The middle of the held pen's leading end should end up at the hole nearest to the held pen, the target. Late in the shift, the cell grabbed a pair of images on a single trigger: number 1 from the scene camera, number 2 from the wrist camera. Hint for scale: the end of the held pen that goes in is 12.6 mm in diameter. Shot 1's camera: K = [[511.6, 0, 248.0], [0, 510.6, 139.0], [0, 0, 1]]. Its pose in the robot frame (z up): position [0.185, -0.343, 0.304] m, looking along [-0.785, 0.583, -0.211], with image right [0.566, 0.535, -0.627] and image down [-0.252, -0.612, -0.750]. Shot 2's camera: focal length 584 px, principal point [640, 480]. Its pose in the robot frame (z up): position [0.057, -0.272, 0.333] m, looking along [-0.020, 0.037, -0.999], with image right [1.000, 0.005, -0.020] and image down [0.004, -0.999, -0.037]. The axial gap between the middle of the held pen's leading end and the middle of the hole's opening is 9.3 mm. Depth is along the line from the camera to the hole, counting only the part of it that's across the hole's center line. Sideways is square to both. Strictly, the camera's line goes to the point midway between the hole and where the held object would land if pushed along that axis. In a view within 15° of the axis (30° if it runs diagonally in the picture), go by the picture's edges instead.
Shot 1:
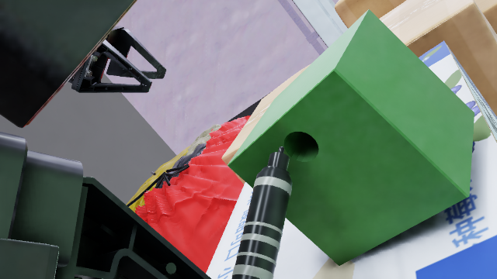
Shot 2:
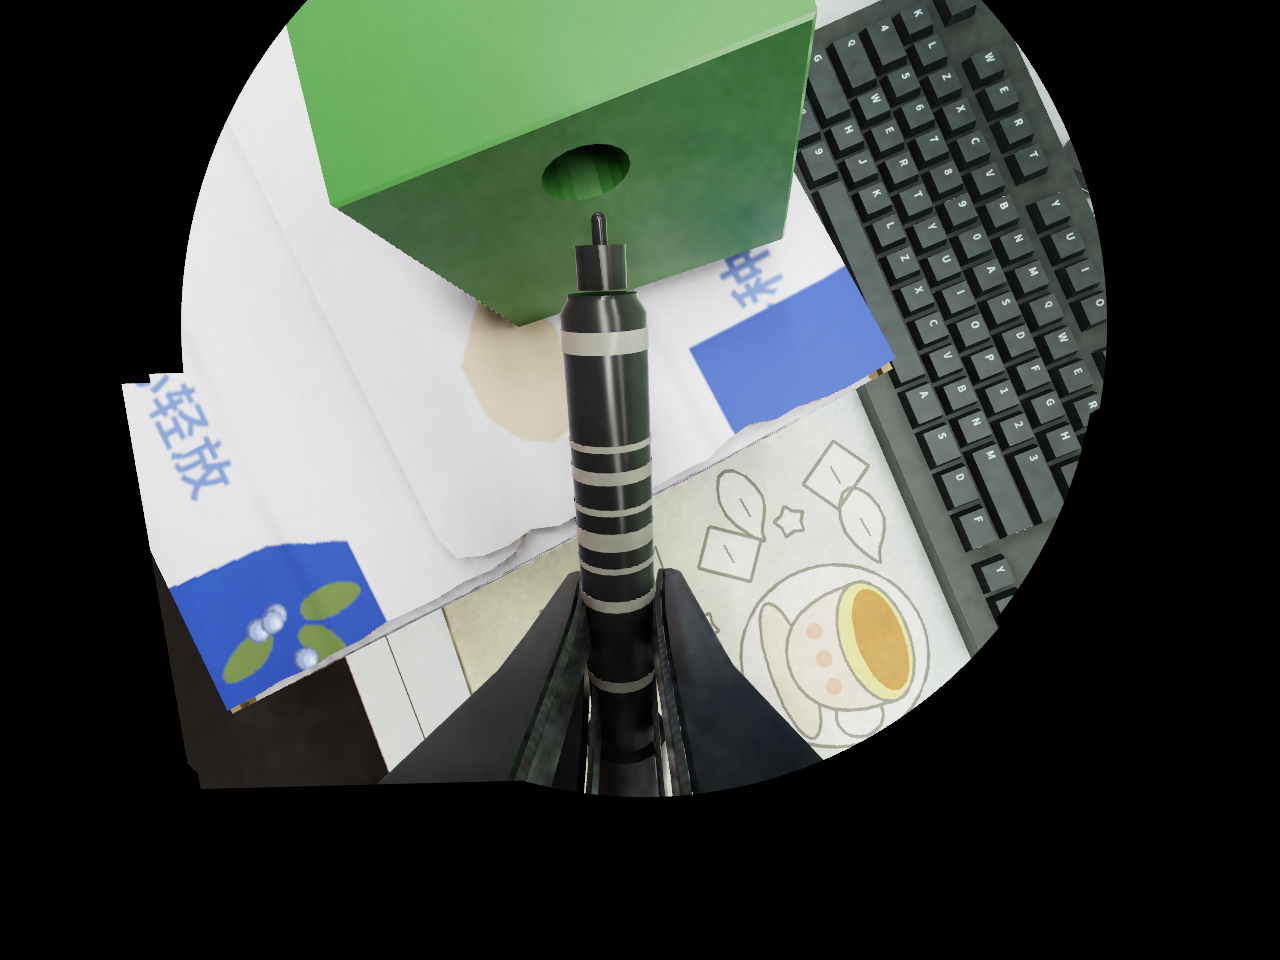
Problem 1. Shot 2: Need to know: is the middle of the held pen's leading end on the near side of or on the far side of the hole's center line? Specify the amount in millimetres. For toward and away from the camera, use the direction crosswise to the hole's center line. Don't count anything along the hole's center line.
Near side, 7 mm
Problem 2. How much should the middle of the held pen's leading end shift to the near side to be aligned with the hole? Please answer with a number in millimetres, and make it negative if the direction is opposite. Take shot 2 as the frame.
-7
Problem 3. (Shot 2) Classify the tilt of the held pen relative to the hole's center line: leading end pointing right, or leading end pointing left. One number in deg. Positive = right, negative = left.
13
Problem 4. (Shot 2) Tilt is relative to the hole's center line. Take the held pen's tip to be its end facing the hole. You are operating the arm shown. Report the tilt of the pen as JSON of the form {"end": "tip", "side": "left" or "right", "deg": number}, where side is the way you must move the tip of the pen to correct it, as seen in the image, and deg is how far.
{"end": "tip", "side": "left", "deg": 13}
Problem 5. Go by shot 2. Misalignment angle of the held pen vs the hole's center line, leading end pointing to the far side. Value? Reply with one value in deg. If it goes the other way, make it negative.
-24
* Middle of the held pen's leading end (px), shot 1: [282, 146]
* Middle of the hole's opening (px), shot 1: [301, 146]
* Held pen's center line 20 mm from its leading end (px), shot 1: [270, 198]
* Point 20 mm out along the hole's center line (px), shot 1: [283, 178]
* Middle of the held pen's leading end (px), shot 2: [598, 211]
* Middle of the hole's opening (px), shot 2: [586, 174]
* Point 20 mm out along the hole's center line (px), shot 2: [620, 305]
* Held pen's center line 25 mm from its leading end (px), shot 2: [608, 395]
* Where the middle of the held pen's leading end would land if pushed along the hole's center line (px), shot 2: [580, 146]
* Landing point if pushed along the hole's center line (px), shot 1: [290, 133]
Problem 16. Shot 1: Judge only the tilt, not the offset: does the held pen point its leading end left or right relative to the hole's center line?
Left
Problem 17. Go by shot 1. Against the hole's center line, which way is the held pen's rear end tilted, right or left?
Right
